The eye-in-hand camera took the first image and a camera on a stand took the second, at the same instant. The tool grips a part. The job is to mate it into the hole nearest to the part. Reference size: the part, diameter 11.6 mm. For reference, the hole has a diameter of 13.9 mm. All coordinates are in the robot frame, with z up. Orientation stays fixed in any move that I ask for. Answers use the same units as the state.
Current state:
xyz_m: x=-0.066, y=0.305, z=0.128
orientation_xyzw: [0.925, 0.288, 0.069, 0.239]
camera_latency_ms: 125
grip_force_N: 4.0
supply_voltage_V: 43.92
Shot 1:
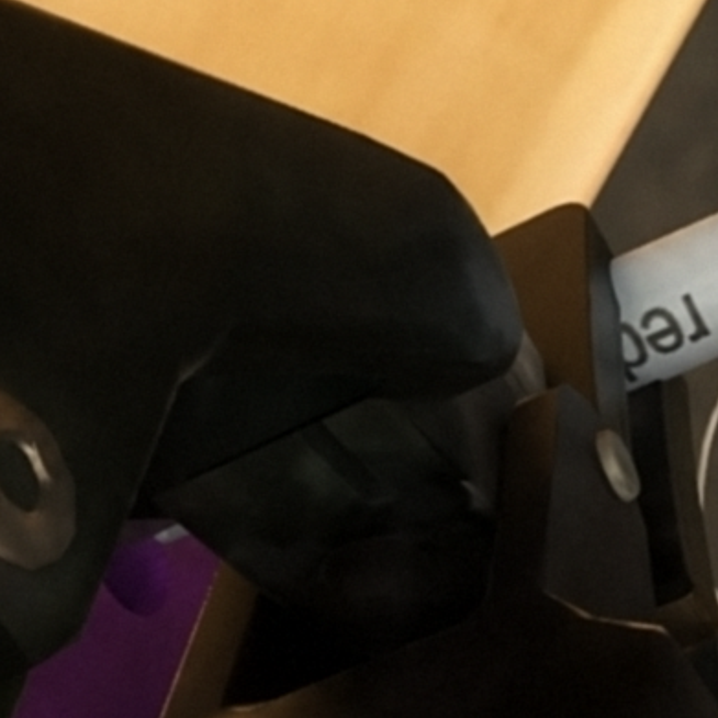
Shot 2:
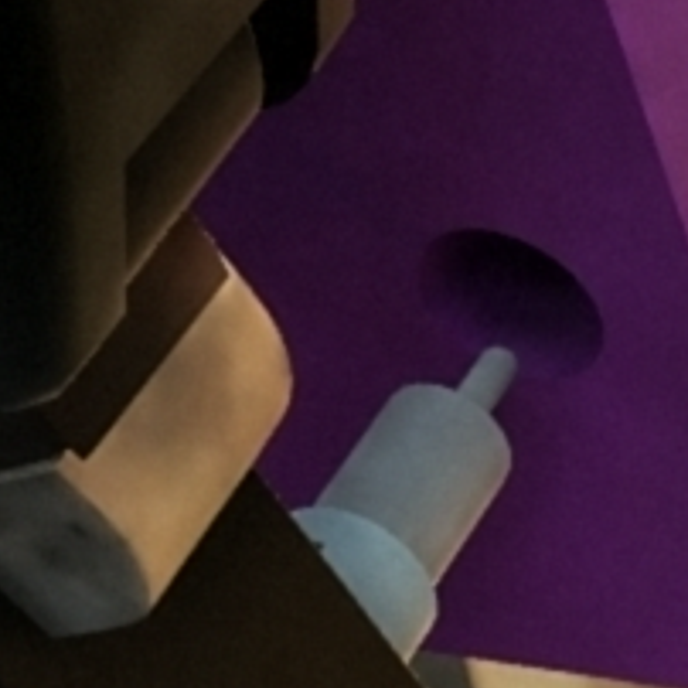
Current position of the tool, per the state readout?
x=-0.066, y=0.305, z=0.128
